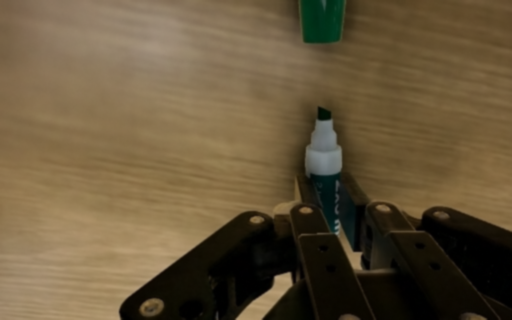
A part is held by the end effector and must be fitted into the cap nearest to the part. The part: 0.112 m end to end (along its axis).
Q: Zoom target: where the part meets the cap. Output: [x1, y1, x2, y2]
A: [230, 0, 400, 170]
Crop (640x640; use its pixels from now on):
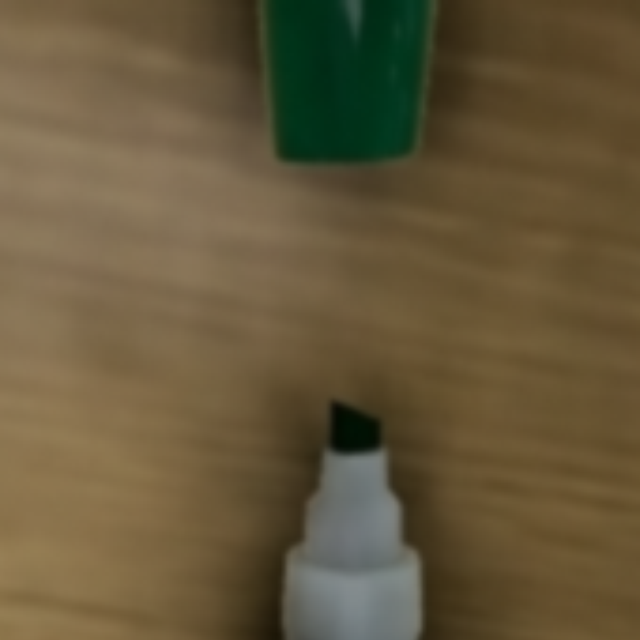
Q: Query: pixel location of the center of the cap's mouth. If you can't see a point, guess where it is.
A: (344, 155)
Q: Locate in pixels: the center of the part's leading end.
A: (347, 400)
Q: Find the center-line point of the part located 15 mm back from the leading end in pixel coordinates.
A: (345, 521)
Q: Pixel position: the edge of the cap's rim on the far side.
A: (345, 148)
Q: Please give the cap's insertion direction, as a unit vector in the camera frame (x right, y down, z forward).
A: [-0.07, -0.91, -0.42]
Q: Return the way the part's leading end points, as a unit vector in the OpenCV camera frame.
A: [-0.05, -0.94, -0.33]
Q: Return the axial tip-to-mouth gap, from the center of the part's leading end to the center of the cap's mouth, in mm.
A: 28
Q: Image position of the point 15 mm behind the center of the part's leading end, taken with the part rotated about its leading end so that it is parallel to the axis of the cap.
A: (346, 517)
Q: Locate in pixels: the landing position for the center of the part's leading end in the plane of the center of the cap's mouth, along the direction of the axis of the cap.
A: (351, 152)
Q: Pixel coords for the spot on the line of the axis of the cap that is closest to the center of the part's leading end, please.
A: (341, 406)
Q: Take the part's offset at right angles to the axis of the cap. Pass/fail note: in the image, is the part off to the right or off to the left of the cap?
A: Off to the right
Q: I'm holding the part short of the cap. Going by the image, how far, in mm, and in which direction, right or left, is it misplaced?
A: 1 mm, right
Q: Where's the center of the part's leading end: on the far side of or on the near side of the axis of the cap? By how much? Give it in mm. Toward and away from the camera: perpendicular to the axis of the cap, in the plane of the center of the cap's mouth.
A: Unclear from this view: probably between 11 mm to the near side and 5 mm to the far side. A closer look or another angle would help.
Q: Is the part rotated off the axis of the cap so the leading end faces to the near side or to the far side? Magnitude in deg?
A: 6 deg to the far side
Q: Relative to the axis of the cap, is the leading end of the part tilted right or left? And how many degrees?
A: 0 deg
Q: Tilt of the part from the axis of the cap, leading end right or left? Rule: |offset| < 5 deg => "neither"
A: neither
